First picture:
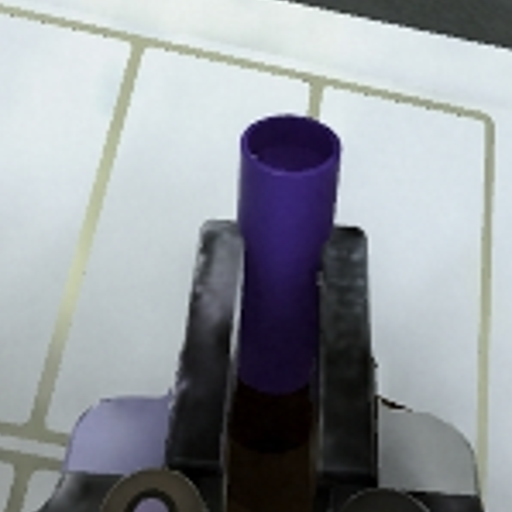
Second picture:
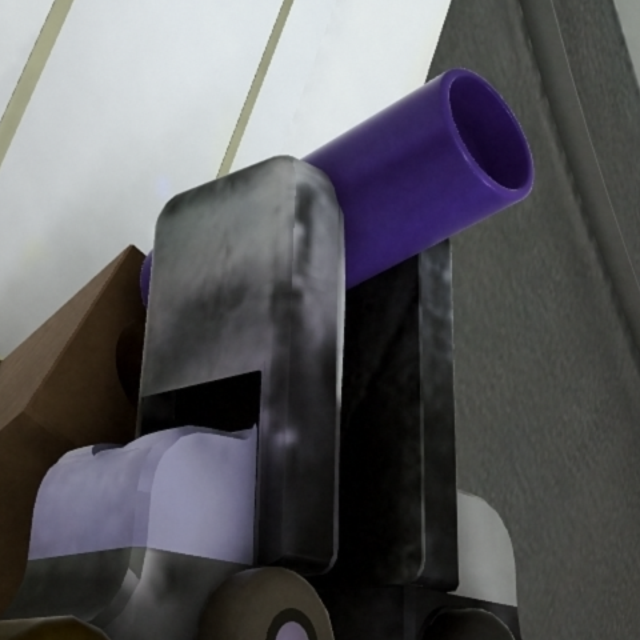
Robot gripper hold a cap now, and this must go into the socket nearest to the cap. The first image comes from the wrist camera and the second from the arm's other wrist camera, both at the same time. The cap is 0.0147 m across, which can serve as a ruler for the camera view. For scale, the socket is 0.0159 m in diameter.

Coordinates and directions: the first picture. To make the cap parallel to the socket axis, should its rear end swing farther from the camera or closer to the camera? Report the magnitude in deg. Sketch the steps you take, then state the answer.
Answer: Leading end at (275, 357)
30 mm back along its center line: (285, 219)
If it were straight, that would be at (273, 202)
The difference has a component of 15.0 px closer to the camera
At about 3.69 px/mm, that's 15.0 / 3.69 = 4.1 mm
Its rear end leans asin(4.1 / 30) = 8° that way, so its leading end points farther from the camera
So: farther, 8 deg

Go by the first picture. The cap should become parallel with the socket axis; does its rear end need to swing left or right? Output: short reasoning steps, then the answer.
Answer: Leading end at (275, 357)
30 mm back along its center line: (285, 219)
If it were straight, that would be at (273, 202)
The difference has a component of 11.2 px right
At about 6.66 px/mm, that's 11.2 / 6.66 = 1.7 mm
Its rear end leans asin(1.7 / 30) = 3° that way, so its leading end points left
So: left

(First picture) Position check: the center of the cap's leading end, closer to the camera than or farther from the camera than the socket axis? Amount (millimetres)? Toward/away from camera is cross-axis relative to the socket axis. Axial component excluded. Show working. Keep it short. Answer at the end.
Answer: The first picture: leading end at (275, 357), socket at (271, 412)
The second picture: leading end at (188, 299), socket at (174, 376)
Let g be the gap along the axis, d the offset away from the first picture's camera, and s the offset to the right in the first picture
s ≈ 0.7 mm
In the first picture it looks 8.5 mm out along the axis: 0.71 g + 0.71 d = 8.5
In the second picture it looks -6.0 mm across the axis (down is positive): -0.79 d + 0.62 s = -6.0
Solving: g = 3.8 mm, d = 8.1 mm
So: farther, 8.1 mm
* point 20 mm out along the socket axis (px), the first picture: (270, 310)
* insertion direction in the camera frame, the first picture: [0.01, 0.92, 0.39]
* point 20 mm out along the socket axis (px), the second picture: (287, 287)
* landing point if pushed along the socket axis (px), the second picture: (168, 316)
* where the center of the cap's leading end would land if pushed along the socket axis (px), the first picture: (275, 375)

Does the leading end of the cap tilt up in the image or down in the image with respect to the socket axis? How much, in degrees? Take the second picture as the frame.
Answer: up, 8 deg

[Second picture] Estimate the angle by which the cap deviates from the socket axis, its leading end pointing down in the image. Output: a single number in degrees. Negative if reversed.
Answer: -8
